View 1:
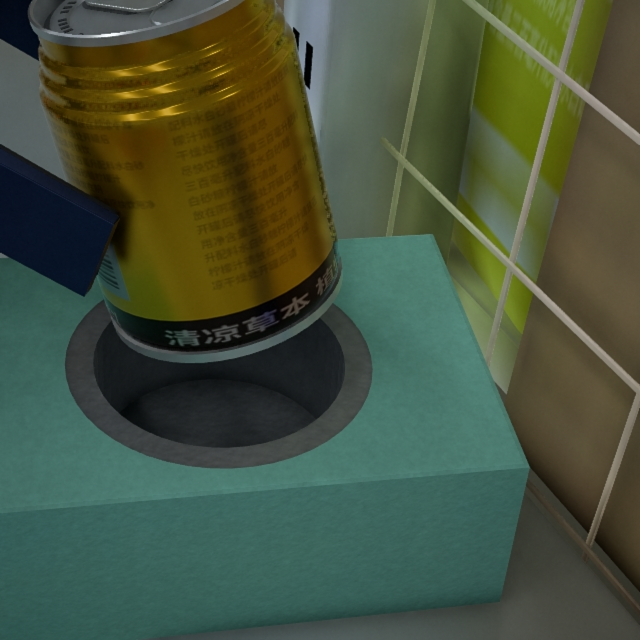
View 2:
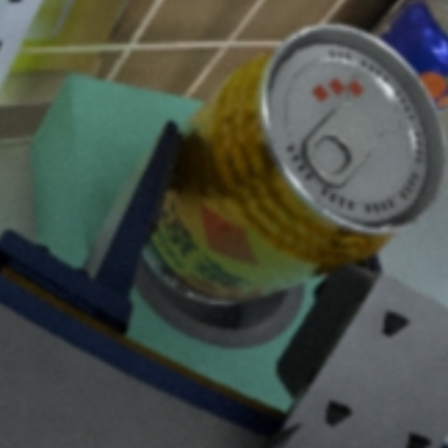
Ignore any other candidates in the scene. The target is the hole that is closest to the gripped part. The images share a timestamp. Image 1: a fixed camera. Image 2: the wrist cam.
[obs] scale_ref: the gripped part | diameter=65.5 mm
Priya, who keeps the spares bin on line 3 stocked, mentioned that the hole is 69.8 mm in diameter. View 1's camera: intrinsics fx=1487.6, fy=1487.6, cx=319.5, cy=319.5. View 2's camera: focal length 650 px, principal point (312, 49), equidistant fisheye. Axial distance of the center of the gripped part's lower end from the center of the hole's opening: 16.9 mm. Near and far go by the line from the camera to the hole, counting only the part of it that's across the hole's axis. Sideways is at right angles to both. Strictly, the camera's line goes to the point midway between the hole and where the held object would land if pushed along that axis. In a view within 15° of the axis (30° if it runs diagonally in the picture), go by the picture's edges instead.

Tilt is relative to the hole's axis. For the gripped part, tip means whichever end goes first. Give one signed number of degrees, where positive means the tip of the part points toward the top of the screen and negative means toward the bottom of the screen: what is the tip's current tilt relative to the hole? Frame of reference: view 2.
6
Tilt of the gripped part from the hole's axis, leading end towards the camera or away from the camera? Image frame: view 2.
away
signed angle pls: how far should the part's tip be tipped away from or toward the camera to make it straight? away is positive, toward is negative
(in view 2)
-14°
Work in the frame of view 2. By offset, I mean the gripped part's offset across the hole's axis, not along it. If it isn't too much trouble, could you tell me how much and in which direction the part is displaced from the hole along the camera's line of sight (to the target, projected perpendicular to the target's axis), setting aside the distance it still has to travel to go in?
5.2 mm toward the camera
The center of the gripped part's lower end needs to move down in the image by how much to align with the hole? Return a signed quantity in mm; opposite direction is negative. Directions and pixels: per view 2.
+7.7
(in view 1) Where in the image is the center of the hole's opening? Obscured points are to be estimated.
(220, 360)
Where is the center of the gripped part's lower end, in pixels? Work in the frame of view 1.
(227, 292)
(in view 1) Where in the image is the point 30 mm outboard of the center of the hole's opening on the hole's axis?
(223, 274)
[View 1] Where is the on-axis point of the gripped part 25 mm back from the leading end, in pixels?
(207, 215)
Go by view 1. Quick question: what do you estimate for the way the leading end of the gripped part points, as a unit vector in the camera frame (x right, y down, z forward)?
[0.19, 0.81, 0.55]
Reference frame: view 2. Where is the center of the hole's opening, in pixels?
(215, 246)
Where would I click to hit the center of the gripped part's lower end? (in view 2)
(216, 218)
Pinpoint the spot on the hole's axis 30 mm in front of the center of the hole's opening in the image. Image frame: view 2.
(256, 209)
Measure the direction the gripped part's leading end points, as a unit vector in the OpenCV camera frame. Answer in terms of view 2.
[-0.53, 0.47, 0.70]
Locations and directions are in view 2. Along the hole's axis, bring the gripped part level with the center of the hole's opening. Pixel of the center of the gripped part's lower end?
(194, 238)
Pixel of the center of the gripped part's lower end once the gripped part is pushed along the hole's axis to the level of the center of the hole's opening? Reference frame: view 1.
(225, 339)
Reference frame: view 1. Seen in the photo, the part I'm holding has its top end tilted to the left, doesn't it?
Yes
